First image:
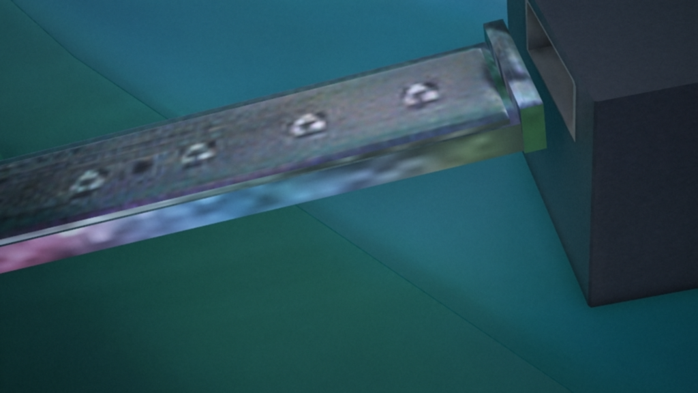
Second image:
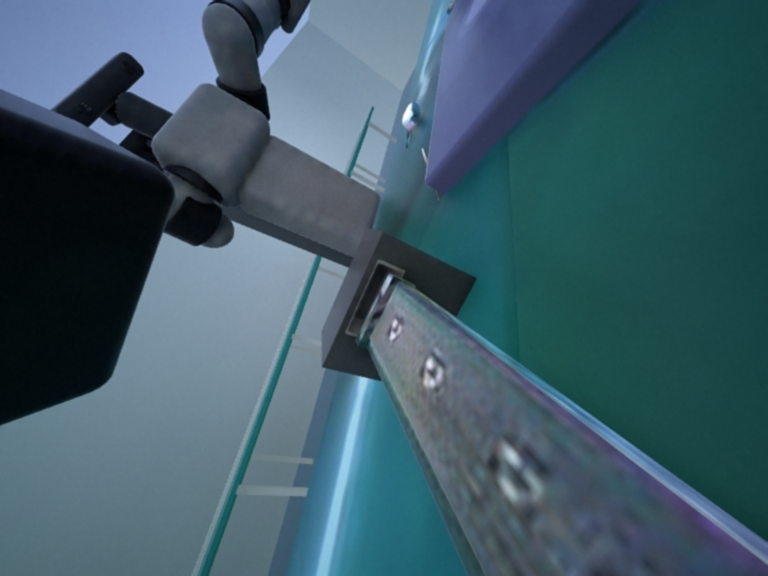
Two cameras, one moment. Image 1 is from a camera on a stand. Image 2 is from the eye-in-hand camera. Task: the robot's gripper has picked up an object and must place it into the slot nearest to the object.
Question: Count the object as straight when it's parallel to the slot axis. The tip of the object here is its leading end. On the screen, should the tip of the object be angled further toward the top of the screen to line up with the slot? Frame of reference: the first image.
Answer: No
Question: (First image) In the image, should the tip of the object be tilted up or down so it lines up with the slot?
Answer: down
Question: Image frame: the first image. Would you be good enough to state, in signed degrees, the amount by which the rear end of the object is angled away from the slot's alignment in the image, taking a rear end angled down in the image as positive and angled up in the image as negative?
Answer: +2.7°
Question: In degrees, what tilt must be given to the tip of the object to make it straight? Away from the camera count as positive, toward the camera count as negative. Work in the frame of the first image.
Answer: +2.0°
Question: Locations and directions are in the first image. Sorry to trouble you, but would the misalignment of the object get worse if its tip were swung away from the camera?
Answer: No
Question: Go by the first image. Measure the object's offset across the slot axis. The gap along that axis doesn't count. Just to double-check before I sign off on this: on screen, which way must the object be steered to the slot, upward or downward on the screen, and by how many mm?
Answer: Upward, 2 mm
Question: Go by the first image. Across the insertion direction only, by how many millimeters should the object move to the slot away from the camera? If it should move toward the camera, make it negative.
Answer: -4 mm
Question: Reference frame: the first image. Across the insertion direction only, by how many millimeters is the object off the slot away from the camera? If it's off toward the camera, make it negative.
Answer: +4 mm
